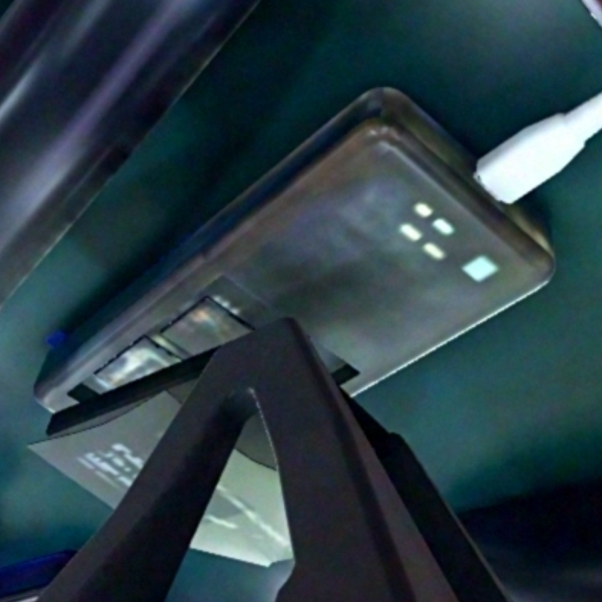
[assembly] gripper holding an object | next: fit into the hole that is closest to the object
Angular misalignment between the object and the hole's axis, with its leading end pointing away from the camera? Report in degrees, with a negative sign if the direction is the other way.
-2
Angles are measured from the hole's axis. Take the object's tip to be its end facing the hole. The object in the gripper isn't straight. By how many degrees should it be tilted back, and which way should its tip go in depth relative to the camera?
2°, tip away from the camera
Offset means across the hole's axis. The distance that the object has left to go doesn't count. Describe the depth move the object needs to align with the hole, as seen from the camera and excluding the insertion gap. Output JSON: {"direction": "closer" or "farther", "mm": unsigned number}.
{"direction": "farther", "mm": 19.7}
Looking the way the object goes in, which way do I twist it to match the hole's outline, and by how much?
Counterclockwise, 11°
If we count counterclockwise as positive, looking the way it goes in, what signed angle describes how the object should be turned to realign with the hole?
11°
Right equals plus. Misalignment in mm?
3.9 mm
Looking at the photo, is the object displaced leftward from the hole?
No
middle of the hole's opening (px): (207, 383)
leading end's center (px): (218, 422)
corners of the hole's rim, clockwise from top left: (63, 393), (222, 273), (363, 373), (195, 472)
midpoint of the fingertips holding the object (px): (315, 394)
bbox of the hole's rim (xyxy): [63, 273, 363, 472]
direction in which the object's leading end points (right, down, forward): [0.13, -0.70, 0.70]
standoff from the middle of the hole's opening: 2.30 cm
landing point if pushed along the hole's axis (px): (240, 327)
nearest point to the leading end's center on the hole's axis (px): (183, 476)
